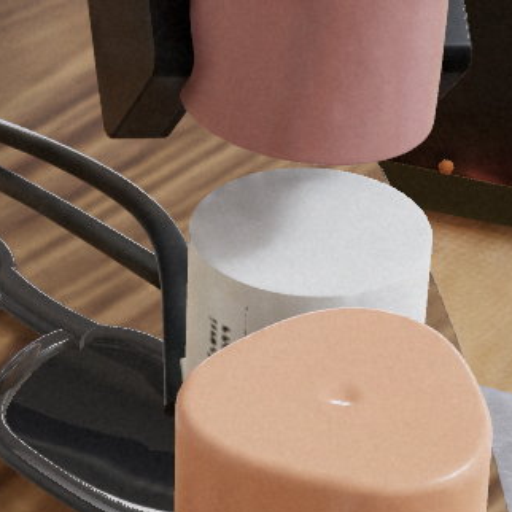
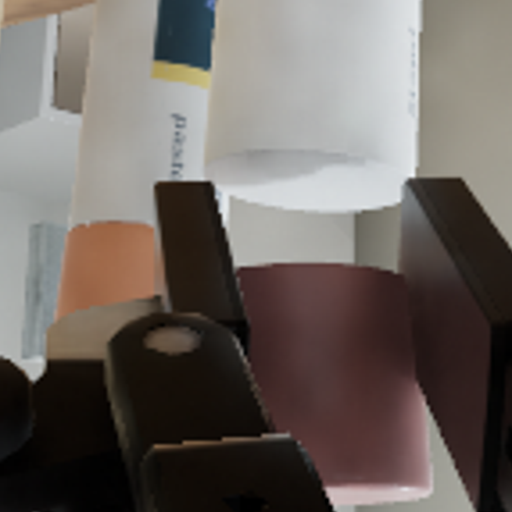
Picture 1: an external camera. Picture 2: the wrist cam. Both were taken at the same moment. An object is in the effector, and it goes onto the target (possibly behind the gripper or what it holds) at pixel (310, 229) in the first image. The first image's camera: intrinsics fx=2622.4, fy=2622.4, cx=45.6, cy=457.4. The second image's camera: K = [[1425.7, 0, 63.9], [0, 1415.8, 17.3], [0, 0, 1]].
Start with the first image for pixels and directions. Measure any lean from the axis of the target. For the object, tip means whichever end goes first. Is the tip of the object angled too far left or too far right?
Too far left
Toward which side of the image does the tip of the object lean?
Left
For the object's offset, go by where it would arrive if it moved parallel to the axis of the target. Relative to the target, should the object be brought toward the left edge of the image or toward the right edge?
It should be brought toward the right edge.
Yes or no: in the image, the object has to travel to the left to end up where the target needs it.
No
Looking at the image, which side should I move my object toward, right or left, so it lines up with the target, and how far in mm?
Right, 1.2 mm
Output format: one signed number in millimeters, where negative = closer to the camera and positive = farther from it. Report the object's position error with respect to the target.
2.3
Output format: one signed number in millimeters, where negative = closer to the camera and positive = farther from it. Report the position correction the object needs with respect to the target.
-2.3
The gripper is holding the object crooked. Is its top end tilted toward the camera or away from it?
away
